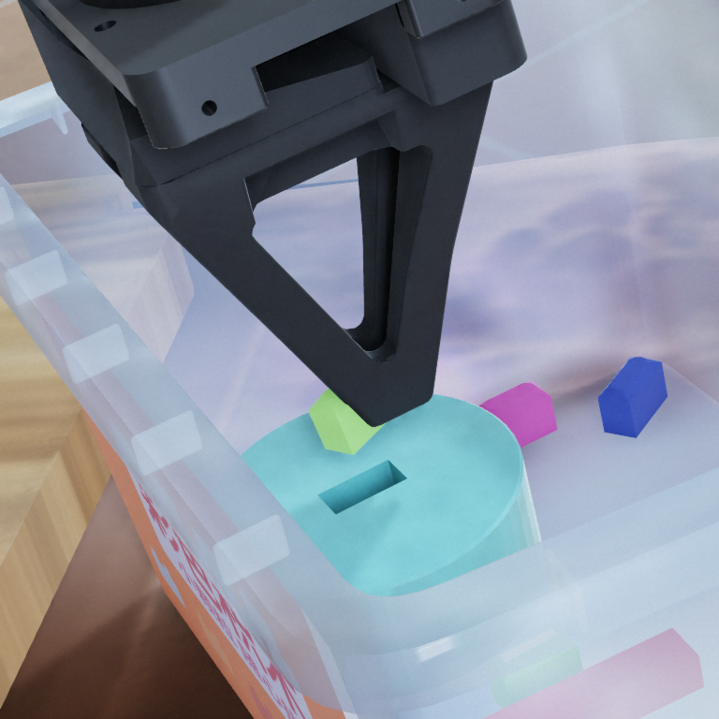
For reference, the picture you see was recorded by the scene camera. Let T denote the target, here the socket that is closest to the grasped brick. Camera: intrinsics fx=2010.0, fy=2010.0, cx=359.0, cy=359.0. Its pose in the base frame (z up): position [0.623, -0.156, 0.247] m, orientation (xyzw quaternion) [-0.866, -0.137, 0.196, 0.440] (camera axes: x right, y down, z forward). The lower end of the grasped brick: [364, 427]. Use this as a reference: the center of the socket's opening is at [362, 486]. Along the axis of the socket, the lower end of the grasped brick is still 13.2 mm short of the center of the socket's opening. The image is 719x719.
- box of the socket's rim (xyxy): [317, 459, 407, 514]
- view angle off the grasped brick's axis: 59 deg
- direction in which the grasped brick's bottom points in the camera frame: [0.34, 0.80, 0.49]
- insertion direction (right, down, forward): [0.22, 0.82, 0.54]
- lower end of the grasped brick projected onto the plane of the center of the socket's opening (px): [378, 479]
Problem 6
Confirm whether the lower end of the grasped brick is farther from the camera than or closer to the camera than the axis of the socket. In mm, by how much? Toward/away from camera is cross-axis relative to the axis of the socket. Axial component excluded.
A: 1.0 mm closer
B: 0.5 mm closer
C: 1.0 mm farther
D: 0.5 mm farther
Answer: C
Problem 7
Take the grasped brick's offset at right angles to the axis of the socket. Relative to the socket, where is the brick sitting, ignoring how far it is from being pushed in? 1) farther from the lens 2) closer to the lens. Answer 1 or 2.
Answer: 1
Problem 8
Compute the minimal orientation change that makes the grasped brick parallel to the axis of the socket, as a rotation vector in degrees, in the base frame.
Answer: [-1, 8, 0]
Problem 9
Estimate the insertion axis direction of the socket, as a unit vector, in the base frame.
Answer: [0.00, 0.00, -1.00]
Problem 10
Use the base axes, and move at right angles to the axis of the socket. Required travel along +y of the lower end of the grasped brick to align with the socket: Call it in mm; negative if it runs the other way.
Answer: -2.9
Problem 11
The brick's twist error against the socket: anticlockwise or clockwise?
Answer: The twist error is anticlockwise.
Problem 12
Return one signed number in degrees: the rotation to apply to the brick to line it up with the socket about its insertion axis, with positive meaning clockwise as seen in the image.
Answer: 22
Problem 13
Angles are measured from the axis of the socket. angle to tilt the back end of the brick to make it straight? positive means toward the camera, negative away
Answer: +3°
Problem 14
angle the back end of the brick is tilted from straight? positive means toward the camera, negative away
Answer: -3°
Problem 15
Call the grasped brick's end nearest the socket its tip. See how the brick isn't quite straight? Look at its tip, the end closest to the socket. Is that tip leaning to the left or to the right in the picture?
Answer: Right
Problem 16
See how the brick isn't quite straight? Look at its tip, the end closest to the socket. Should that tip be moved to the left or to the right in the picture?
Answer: Left
